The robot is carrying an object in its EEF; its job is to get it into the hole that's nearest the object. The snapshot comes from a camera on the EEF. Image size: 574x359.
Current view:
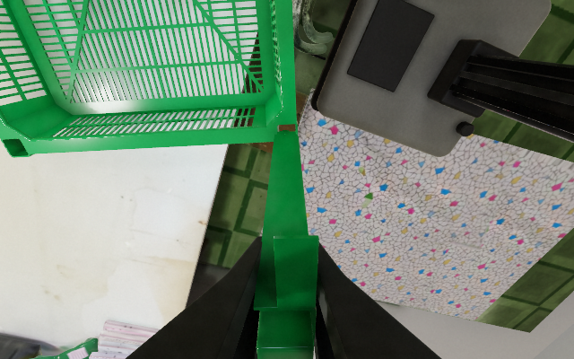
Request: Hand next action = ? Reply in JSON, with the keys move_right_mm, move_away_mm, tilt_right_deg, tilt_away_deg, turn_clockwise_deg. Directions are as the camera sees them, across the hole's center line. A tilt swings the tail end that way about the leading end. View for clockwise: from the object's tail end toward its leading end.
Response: {"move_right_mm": 0.2, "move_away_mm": -2.5, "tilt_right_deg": 0, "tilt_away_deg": -1, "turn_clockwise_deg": -2}
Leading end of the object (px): (286, 140)
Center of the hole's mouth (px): (287, 133)
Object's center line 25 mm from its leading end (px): (286, 152)
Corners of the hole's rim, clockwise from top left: (277, 124), (296, 123), (296, 141), (278, 142)
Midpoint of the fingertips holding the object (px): (286, 247)
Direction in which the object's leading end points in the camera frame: [0.00, -0.49, 0.87]
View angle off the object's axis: 21.2 deg
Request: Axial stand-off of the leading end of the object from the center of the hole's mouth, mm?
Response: Unclear from this far: probably 0 to 24 mm. A closer look would settle it.
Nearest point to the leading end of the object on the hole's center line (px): (287, 137)
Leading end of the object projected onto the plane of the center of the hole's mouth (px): (286, 136)
